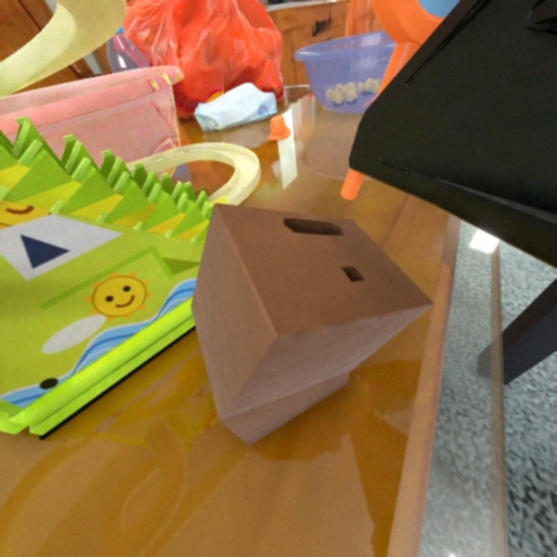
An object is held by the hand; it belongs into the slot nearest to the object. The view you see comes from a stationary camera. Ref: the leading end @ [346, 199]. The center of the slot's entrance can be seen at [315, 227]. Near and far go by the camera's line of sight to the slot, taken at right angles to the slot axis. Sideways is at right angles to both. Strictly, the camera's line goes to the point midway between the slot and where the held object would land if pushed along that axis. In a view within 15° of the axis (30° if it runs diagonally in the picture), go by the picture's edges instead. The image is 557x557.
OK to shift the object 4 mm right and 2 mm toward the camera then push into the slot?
No. That move goes the wrong way. Tilt the object's back end 10.2° right, pivoting on its leading end. Shift the object 4 mm left and 2 mm toward the camera. Then push it straight in.
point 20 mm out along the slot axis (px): [350, 165]
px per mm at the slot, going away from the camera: 1.3
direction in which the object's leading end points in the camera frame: [-0.21, 0.77, 0.60]
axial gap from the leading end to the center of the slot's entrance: 12 mm
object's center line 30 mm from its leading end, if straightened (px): [422, 74]
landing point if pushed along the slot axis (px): [327, 230]
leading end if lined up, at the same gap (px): [334, 194]
